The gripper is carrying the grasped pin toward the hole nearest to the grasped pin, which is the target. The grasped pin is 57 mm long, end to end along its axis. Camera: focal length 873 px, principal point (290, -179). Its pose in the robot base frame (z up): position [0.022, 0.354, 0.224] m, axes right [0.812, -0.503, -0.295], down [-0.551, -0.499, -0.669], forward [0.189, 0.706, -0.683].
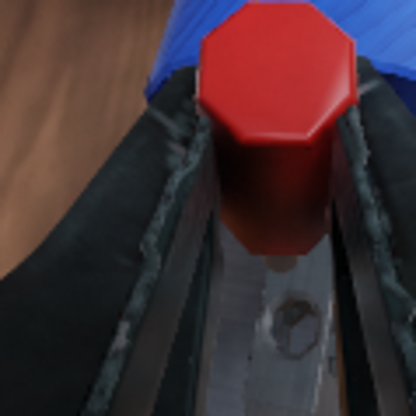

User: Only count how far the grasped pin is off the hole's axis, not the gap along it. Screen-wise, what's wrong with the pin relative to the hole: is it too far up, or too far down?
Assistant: It's too far up on the screen.
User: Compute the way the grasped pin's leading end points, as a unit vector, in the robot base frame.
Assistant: [-0.25, 0.16, -0.96]
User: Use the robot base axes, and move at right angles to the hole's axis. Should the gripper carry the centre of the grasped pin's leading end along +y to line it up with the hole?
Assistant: No
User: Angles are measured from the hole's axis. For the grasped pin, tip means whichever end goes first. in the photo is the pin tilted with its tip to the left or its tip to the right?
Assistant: left
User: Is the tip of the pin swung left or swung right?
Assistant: It's swung left.
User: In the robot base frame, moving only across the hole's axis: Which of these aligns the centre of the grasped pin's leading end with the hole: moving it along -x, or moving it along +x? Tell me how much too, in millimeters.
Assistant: -x, 4 mm
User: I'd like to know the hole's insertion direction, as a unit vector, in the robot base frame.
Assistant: [0.00, 0.00, -1.00]
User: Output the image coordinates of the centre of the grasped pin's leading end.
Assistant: (281, 265)
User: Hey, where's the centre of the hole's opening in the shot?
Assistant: (292, 323)
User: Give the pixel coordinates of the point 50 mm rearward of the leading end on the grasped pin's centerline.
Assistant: (277, 99)
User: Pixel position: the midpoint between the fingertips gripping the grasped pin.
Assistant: (279, 102)
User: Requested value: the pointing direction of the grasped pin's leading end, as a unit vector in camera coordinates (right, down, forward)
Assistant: [0.00, 0.69, 0.72]
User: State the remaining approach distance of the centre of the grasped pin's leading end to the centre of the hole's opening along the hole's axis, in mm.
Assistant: 11 mm
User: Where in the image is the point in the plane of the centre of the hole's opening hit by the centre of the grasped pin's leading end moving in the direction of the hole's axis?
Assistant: (303, 287)
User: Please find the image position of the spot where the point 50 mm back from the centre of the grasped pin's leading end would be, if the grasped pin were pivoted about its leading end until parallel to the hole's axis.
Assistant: (133, 106)
